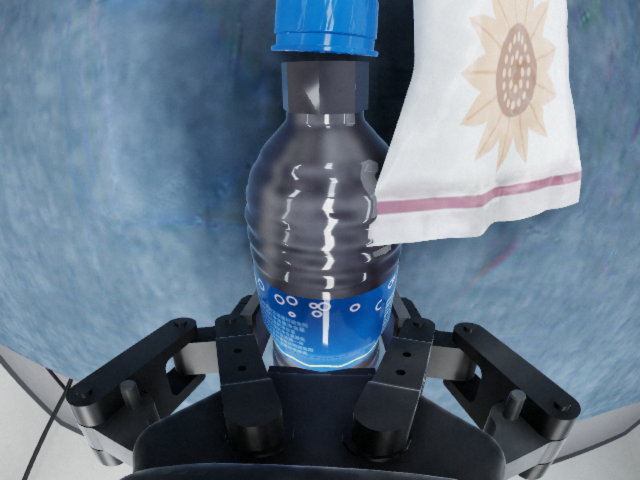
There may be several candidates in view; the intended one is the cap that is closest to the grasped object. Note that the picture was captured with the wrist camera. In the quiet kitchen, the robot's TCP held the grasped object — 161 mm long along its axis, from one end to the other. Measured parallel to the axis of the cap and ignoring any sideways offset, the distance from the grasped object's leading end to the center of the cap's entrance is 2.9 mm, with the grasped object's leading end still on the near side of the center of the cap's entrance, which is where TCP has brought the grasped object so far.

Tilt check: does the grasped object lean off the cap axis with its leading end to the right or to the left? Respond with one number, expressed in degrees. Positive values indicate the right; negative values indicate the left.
-4

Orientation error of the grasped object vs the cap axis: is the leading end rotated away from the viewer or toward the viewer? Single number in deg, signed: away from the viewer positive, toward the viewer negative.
1

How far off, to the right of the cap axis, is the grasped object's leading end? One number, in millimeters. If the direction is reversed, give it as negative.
0.2
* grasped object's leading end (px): (324, 61)
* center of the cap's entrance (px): (324, 51)
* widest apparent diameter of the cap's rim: 82 px
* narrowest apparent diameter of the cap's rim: 2 px
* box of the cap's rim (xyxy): [283, 50, 365, 55]
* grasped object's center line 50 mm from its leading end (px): (325, 209)
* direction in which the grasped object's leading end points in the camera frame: [-0.01, -0.85, -0.53]
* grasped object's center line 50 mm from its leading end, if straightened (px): (316, 207)
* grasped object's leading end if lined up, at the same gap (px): (324, 60)
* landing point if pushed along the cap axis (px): (325, 51)
